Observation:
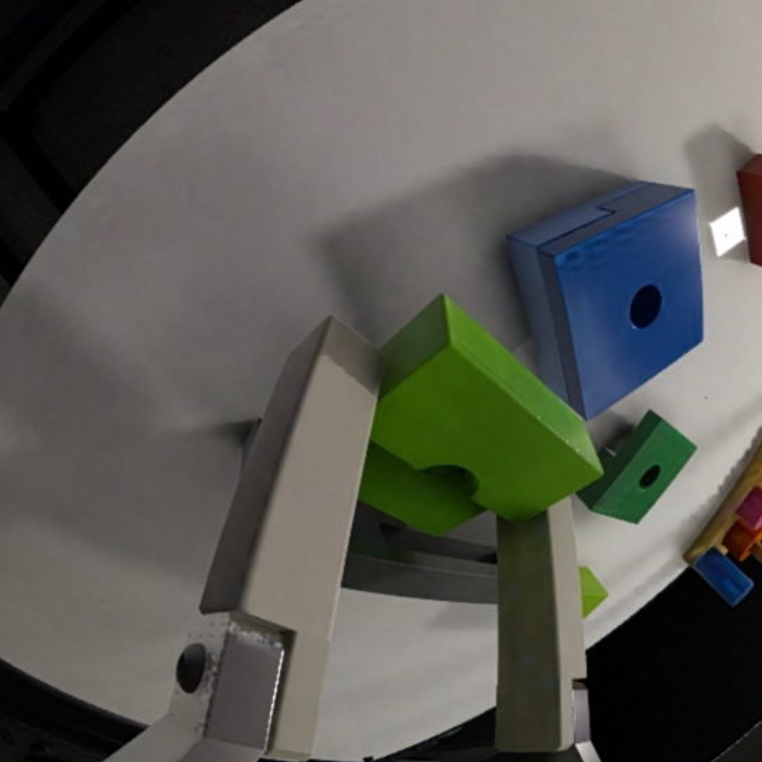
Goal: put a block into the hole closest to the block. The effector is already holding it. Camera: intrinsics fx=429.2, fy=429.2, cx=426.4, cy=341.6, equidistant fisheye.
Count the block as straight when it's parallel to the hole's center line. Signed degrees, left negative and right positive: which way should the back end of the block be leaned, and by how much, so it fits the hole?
-18°
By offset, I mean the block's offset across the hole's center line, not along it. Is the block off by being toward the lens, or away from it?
Toward the lens, 22.0 mm.
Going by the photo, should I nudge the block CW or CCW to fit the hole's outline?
Nudge it 6° CCW.
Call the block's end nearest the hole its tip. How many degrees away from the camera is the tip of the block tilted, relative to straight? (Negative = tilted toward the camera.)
10°
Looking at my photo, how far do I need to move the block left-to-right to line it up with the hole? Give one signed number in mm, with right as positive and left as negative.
+33.7 mm
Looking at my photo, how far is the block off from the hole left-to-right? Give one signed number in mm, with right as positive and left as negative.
-33.7 mm
